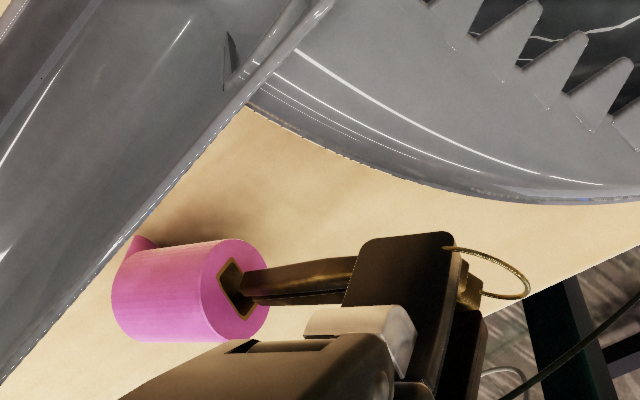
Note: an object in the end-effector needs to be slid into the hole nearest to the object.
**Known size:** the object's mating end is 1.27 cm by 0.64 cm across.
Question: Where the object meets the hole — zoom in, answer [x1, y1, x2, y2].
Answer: [150, 170, 370, 390]
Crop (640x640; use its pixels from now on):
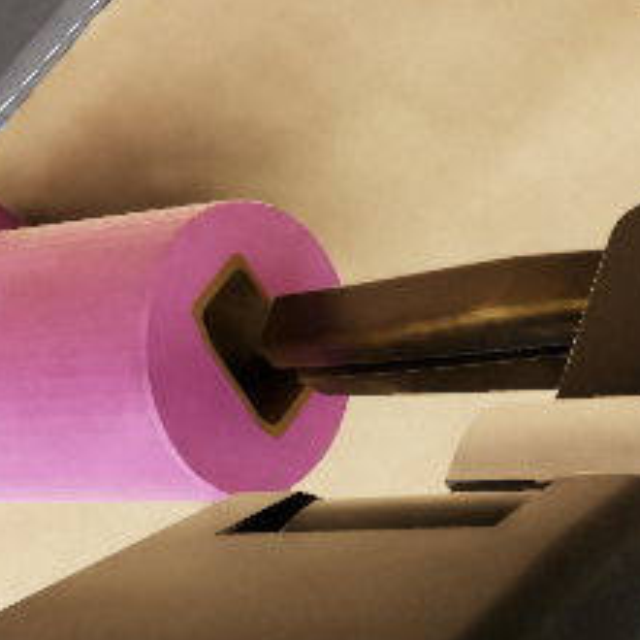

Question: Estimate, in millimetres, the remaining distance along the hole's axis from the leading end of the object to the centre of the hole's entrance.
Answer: 2.1 mm

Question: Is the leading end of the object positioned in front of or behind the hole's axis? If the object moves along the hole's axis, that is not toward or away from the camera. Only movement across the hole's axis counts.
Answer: behind

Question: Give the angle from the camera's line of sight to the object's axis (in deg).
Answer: 46.4

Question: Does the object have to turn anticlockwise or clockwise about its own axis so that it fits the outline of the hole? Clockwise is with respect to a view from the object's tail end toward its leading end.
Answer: clockwise

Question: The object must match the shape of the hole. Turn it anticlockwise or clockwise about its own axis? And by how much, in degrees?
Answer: 19.2 deg clockwise

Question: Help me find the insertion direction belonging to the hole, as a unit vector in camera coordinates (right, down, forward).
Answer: [-0.80, 0.13, 0.59]

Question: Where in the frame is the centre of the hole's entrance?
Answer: [256, 348]

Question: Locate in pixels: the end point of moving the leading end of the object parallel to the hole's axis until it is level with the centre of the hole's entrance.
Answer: [273, 345]

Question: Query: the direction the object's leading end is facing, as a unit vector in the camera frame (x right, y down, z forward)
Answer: [-0.79, 0.12, 0.60]

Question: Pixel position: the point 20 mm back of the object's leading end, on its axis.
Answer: [452, 336]
